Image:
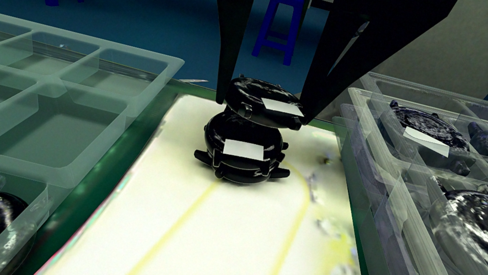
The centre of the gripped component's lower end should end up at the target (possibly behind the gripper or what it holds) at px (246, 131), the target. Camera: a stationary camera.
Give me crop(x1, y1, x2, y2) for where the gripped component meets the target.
crop(150, 40, 300, 190)
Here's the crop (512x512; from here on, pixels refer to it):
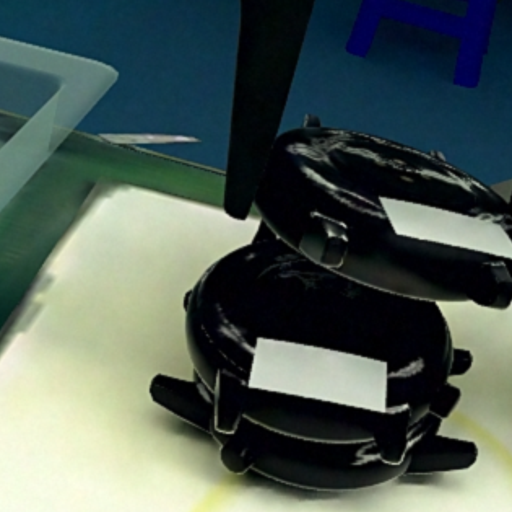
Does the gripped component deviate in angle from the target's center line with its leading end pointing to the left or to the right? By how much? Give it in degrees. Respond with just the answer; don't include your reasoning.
5° left
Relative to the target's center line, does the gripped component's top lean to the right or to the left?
right
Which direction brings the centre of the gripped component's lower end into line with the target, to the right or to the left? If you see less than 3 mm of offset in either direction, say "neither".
left
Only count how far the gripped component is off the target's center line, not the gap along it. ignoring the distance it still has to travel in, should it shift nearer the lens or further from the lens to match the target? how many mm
nearer the lens, 11 mm
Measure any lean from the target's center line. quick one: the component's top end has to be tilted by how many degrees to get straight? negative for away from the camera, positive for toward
+10°
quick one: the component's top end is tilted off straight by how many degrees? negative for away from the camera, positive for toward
-10°
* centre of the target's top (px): (328, 312)
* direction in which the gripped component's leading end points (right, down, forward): [-0.30, 0.83, 0.47]
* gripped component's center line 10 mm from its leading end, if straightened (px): (392, 184)
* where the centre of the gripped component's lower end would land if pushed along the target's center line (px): (365, 280)
